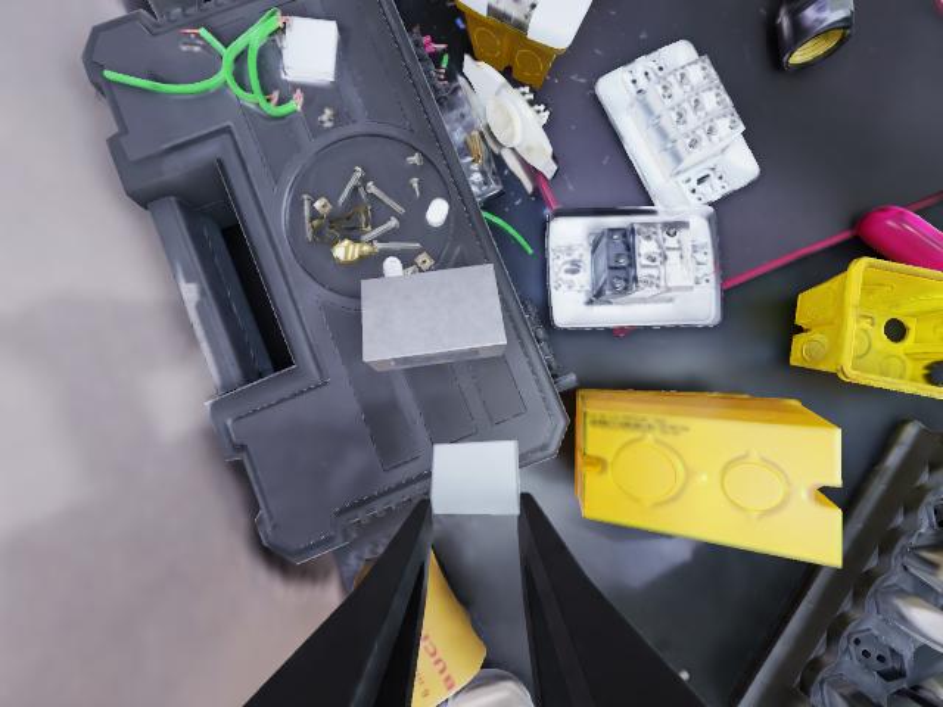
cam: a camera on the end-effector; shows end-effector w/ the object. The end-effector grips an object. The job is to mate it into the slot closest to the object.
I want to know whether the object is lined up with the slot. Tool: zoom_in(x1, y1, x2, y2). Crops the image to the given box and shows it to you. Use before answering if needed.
zoom_in(340, 330, 610, 600)
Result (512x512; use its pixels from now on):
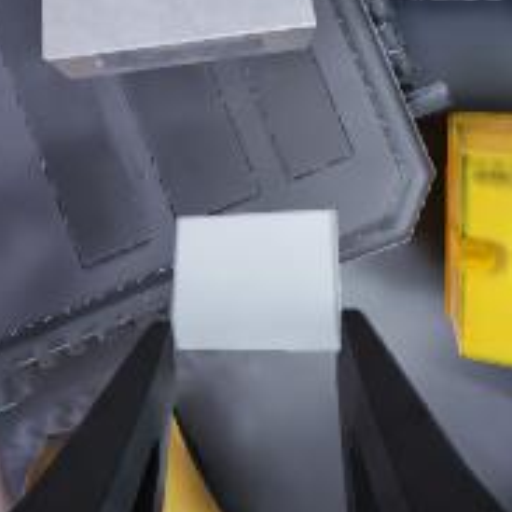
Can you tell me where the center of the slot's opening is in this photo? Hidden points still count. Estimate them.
[181, 54]
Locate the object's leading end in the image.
[254, 214]
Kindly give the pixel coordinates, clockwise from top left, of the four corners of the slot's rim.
[93, 60], [264, 37], [264, 48], [102, 70]
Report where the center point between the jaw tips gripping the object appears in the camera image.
[255, 343]
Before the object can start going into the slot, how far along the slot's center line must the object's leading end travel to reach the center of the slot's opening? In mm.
30.7 mm
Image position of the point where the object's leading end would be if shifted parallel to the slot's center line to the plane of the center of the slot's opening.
[232, 44]
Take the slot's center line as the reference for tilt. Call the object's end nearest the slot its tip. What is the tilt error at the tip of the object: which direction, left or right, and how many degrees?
Right, 8°
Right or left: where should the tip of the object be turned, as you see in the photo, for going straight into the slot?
left
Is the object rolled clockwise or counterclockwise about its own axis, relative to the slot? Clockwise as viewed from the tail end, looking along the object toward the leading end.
counterclockwise
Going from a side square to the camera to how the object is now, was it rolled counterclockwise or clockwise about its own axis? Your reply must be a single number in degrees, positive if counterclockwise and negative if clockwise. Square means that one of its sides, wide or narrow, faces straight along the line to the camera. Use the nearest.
17
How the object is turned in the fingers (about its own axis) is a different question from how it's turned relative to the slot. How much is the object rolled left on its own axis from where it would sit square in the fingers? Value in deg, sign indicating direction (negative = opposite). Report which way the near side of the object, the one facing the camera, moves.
17
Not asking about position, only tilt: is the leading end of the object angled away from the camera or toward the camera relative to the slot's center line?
away
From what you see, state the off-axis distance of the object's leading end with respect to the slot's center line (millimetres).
10.1 mm
